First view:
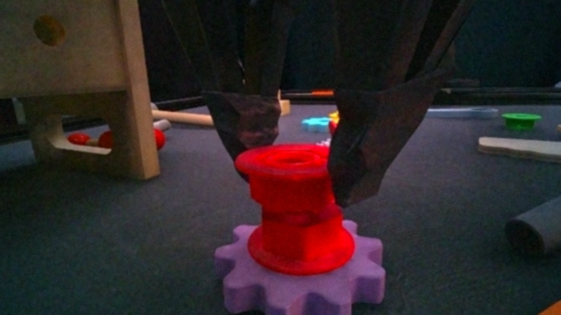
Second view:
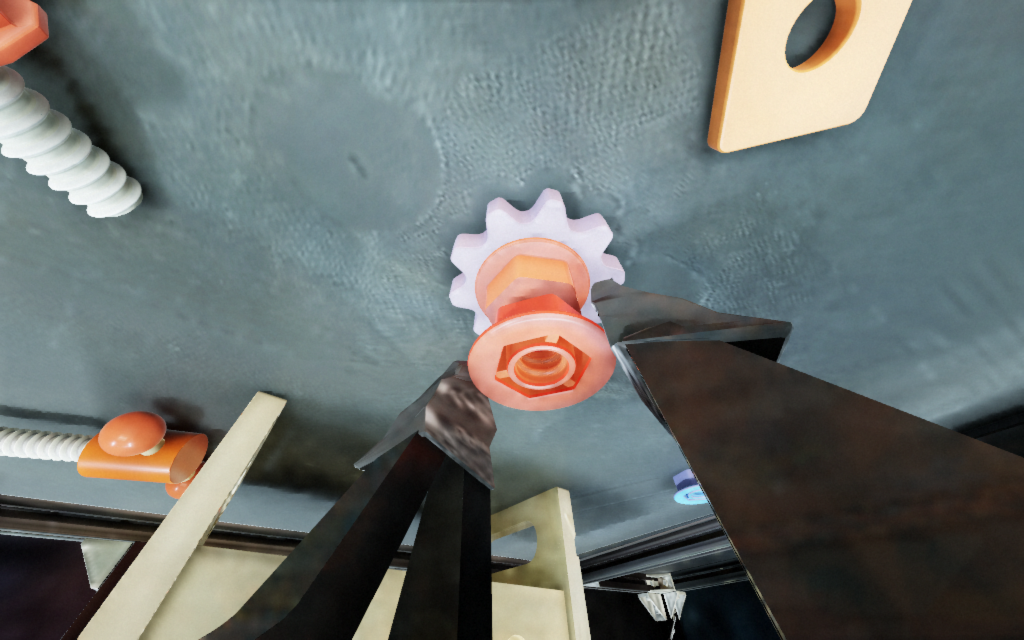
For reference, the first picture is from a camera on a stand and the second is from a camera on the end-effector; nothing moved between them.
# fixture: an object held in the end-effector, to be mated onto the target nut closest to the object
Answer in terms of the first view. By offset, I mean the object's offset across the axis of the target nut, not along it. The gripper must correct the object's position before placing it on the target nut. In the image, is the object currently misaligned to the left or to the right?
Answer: To the left

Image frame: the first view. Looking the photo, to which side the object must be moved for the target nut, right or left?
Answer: Right

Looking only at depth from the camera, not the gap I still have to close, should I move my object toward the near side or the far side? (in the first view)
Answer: Toward the far side.

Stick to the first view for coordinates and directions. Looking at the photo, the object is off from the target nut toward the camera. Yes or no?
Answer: Yes
